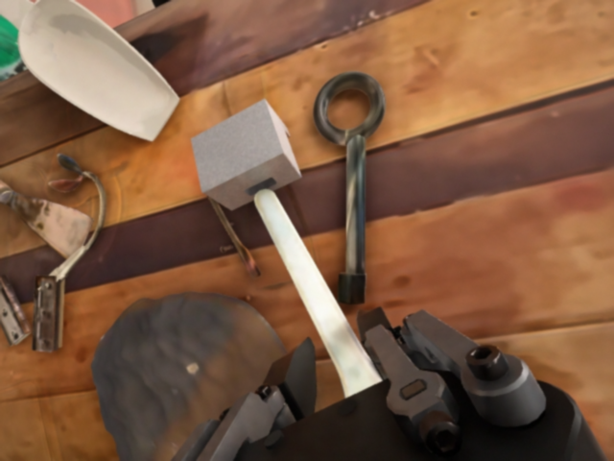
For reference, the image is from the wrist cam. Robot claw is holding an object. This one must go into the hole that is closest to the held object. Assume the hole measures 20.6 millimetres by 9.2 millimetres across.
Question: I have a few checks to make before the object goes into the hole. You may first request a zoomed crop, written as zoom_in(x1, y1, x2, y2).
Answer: zoom_in(210, 140, 330, 260)
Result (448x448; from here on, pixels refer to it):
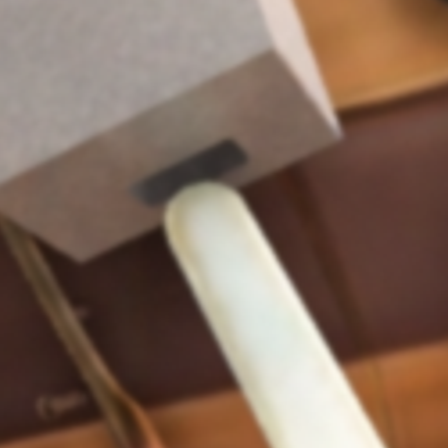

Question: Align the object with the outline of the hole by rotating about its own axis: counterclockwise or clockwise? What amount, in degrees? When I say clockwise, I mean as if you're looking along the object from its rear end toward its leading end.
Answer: Counterclockwise, 19°

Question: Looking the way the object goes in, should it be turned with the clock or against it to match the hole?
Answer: Against it

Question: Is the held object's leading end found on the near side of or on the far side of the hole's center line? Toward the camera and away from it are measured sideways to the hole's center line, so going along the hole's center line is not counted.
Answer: Near side

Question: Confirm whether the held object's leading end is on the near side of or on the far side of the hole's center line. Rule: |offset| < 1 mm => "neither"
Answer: Near side

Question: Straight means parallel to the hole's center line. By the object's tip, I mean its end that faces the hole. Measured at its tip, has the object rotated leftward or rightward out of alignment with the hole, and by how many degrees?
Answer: Leftward, 11°

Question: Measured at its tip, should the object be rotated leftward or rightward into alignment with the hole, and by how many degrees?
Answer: Rightward, 11°

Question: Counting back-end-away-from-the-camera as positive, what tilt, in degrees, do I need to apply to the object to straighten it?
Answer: -9 degrees
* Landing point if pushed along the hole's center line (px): (182, 168)
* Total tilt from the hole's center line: 14°
